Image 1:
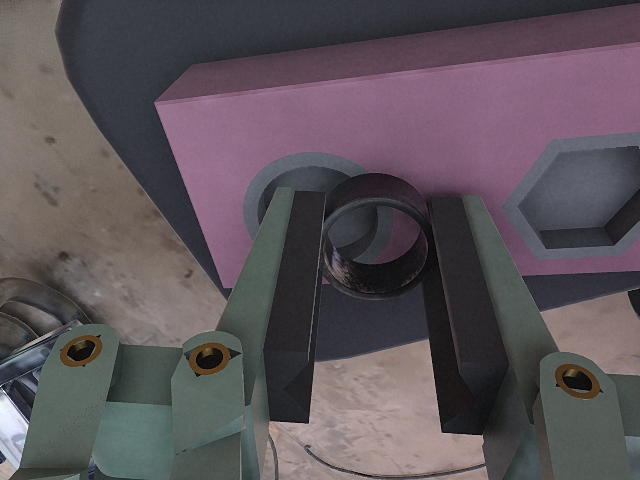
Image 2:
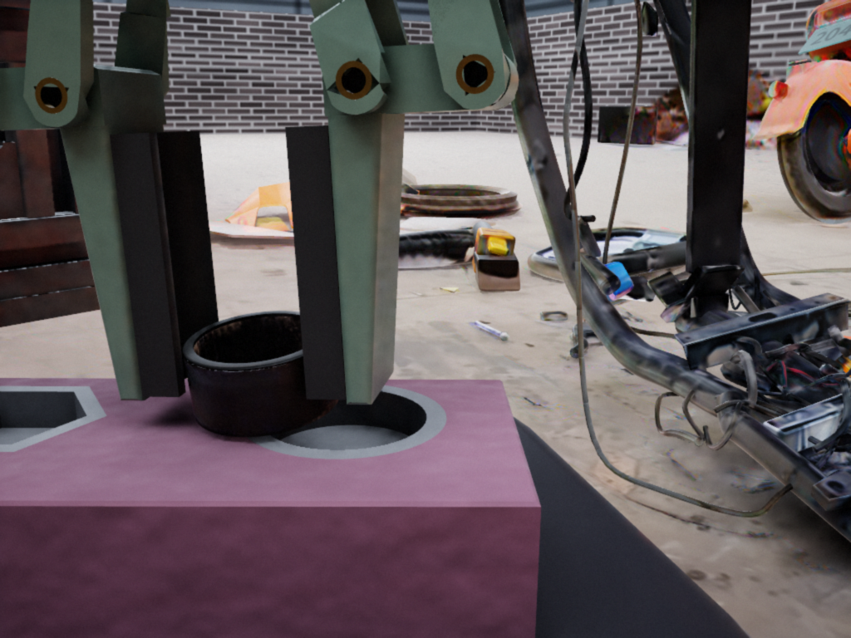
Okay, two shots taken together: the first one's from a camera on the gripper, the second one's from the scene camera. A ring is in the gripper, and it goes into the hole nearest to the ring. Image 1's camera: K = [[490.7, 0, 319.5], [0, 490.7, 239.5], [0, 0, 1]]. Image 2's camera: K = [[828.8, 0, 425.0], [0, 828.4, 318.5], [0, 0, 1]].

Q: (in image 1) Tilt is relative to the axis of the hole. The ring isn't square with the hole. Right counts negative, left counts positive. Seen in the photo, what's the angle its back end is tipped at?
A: -3°
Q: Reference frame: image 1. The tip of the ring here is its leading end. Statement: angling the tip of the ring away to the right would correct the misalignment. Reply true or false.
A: true
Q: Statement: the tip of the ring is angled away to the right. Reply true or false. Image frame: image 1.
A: false
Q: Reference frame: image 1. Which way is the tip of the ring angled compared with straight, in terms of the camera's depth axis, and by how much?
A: Away from the camera, 8°
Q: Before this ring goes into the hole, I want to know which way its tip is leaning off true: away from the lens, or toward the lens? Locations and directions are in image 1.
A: Away from the lens
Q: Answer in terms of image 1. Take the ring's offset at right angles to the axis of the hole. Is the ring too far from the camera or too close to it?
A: Too close to the camera, by 3.3 mm.
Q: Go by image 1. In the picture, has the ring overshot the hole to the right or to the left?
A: It has overshot to the right.
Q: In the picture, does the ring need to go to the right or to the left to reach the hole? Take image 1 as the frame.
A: It needs to go to the left.
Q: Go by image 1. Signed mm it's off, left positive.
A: -15.3 mm
